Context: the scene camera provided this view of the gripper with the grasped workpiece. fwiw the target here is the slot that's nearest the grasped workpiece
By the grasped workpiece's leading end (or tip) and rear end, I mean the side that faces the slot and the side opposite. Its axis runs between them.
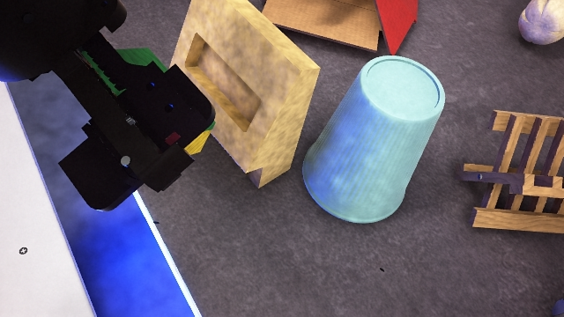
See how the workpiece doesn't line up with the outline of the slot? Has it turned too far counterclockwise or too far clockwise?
clockwise
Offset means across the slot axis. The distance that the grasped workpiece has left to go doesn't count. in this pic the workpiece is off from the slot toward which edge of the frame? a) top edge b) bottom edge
b
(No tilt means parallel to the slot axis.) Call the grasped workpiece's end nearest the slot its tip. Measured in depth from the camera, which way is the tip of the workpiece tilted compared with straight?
Away from the camera
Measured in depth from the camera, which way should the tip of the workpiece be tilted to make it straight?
Toward the camera
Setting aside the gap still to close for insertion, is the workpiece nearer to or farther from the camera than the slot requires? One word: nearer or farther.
farther
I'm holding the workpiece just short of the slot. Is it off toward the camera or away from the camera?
It's off away from the camera.
